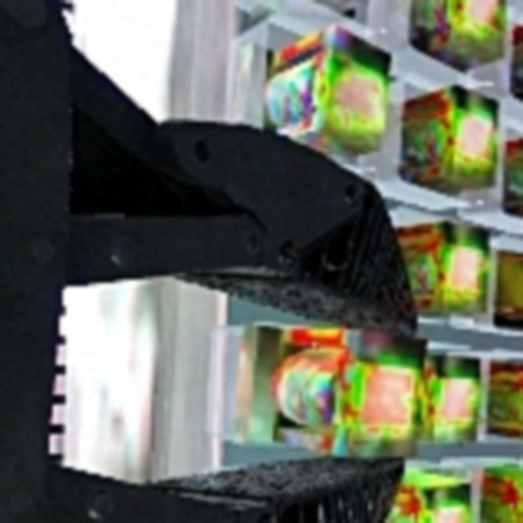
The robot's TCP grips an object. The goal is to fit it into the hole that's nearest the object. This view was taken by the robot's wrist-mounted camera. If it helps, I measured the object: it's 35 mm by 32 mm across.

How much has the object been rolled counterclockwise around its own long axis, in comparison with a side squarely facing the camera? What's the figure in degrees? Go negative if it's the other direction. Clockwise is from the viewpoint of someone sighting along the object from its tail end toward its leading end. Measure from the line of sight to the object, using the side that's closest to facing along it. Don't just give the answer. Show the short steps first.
Across its leading end, its midline runs from [287, 427] to [295, 342]
Square to the camera, that would run from [286, 427] to [296, 342]
So it's rolled about 2° counterclockwise
Answer: 2
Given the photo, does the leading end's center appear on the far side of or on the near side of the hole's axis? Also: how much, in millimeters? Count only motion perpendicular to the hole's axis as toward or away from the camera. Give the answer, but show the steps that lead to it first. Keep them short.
Leading end at [291, 384], hole at [308, 388]
Gap along the axis ≈ 18.5 mm
Pushed straight in, it lands at [263, 381]
Its miss has a component of 45.7 px to the near side
Scale that way ≈ 3.07 px/mm
Offset = 45.7 / 3.07 = 14.9 mm
Answer: 14.9 mm to the near side
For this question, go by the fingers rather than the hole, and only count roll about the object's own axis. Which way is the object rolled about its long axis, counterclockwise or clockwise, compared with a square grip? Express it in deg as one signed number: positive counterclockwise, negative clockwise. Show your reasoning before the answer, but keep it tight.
Across its leading end, its midline runs from [287, 427] to [295, 342]
Square in the fingers, that would run from [287, 427] to [295, 342]
So it's rolled about 0°
Answer: 0
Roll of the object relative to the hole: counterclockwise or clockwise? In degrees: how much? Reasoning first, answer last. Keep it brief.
Across its leading end, its midline runs from [287, 427] to [295, 342]
Matched to the hole, that would run from [288, 427] to [294, 342]
So it's rolled about 1° clockwise
Answer: 1° clockwise
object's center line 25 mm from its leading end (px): [335, 389]
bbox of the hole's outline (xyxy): [241, 320, 367, 449]
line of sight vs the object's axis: 26°
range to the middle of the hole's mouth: 26.5 cm
